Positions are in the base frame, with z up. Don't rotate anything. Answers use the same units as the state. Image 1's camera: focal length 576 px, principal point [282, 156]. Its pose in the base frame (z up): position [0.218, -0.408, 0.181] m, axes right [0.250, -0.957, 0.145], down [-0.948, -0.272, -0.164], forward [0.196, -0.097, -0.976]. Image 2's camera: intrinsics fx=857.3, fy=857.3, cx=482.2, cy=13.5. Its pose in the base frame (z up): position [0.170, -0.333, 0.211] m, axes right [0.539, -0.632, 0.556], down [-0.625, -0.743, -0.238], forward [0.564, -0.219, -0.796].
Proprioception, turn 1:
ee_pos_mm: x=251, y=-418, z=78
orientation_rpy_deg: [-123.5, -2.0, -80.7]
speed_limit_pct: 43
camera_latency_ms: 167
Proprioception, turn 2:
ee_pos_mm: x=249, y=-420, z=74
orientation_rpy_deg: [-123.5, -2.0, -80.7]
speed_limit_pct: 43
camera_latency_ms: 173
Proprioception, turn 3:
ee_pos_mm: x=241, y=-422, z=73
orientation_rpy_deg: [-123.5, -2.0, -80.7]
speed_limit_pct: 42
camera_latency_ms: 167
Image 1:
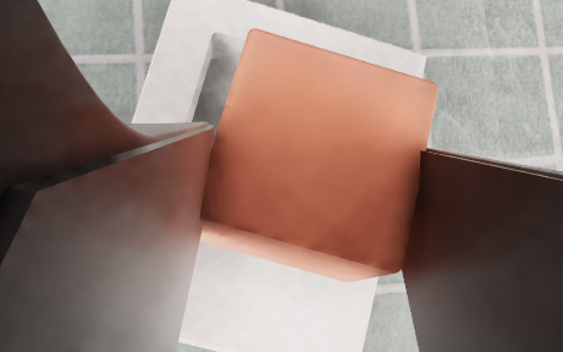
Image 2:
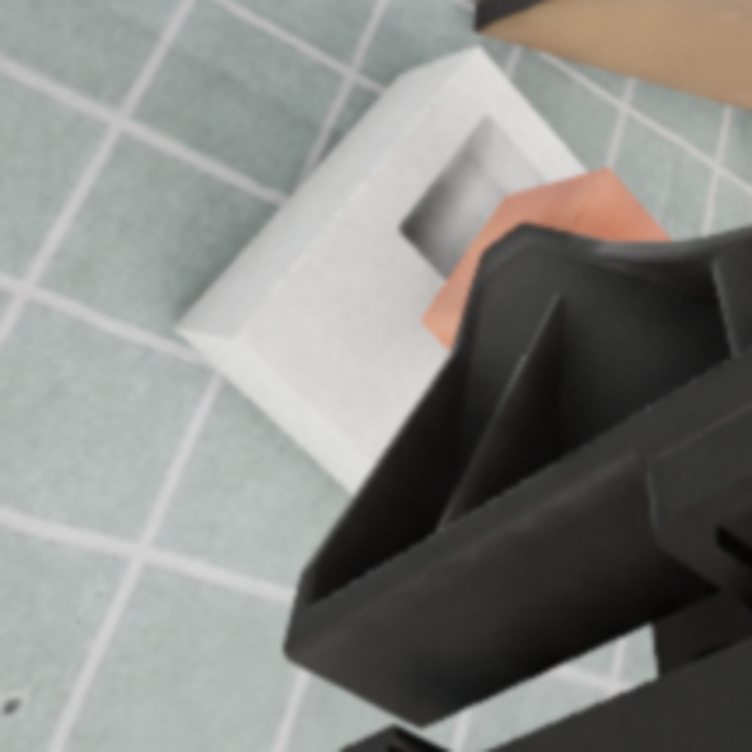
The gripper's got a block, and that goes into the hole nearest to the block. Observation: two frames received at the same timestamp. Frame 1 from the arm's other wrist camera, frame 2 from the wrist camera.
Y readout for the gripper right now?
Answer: -422

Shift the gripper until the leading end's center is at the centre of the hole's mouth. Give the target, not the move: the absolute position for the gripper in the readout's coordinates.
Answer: x=258, y=-412, z=60

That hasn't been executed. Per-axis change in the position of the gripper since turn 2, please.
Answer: x=-8, y=-2, z=-1
